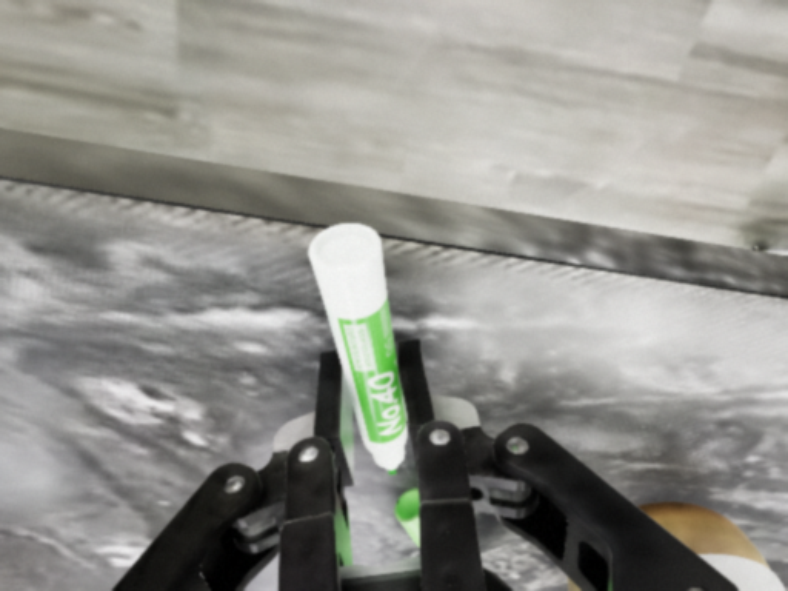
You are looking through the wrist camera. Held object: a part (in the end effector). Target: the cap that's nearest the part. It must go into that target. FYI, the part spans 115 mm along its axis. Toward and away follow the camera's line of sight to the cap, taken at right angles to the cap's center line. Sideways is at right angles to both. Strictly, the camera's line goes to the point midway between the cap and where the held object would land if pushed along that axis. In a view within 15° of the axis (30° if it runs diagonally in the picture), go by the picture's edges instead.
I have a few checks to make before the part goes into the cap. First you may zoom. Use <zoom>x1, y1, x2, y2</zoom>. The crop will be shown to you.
<zoom>290, 380, 480, 570</zoom>
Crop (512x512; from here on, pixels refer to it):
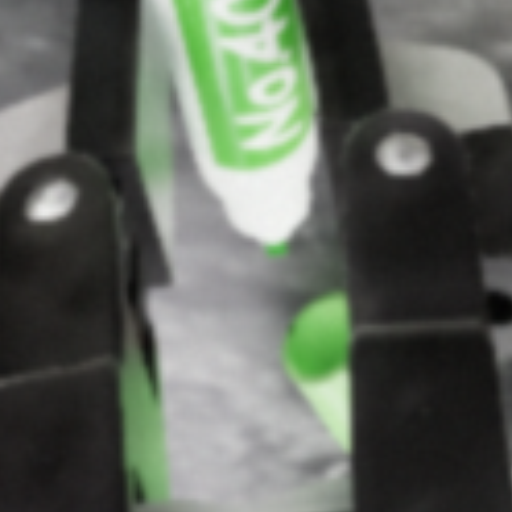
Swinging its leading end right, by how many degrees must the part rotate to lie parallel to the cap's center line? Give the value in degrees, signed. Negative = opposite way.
13.7
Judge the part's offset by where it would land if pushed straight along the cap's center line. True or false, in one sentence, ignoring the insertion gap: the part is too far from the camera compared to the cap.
False, it is not too far from the camera.
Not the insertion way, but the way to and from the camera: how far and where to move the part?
3.8 mm farther from the camera
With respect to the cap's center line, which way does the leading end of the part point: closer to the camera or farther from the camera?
Farther
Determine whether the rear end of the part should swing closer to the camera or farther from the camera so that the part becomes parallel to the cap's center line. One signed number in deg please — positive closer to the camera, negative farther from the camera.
-23.6
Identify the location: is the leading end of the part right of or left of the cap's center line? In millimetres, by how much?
3.8 mm right
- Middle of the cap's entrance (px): (323, 337)
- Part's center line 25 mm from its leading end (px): (257, 156)
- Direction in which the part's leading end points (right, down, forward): [0.10, 0.70, 0.70]
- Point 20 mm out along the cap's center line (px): (257, 264)
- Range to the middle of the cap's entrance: 25.0 cm
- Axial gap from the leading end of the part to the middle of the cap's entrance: 23.2 mm
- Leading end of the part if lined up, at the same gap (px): (246, 252)
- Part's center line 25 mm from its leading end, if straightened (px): (184, 143)
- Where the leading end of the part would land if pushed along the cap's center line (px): (354, 332)
